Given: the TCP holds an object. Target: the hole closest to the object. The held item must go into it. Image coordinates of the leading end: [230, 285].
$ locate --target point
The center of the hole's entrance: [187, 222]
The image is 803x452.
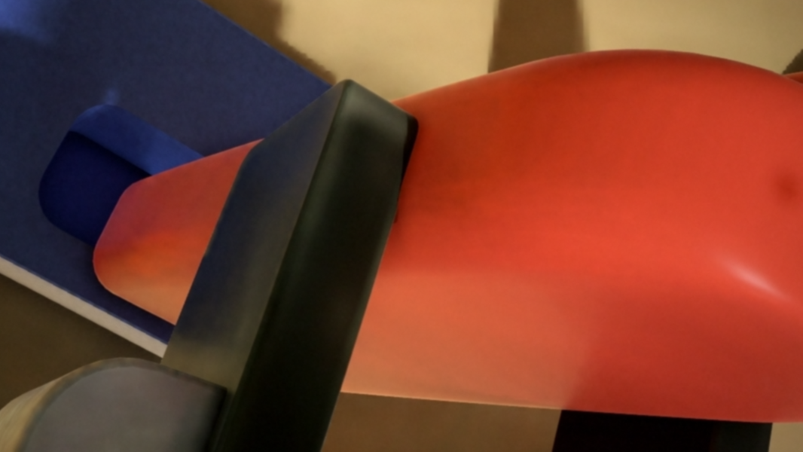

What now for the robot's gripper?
Swing the object's rear end 3° toward the bottom of the picture and 3° toward the viewer, pivoting on its leading end. Move the object 10 mm toward the top of the picture and 6 mm toward the viewer. Then guide it straight in.
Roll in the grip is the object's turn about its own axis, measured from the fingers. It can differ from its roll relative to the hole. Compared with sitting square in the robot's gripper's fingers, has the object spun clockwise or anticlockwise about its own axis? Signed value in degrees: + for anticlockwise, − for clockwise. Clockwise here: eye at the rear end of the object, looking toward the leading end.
0
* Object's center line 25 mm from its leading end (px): [297, 279]
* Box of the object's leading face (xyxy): [78, 165, 365, 399]
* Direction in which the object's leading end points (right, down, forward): [-0.43, 0.12, 0.89]
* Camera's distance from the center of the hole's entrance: 16.8 cm
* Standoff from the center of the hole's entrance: 3 mm
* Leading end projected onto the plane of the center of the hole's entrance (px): [224, 285]
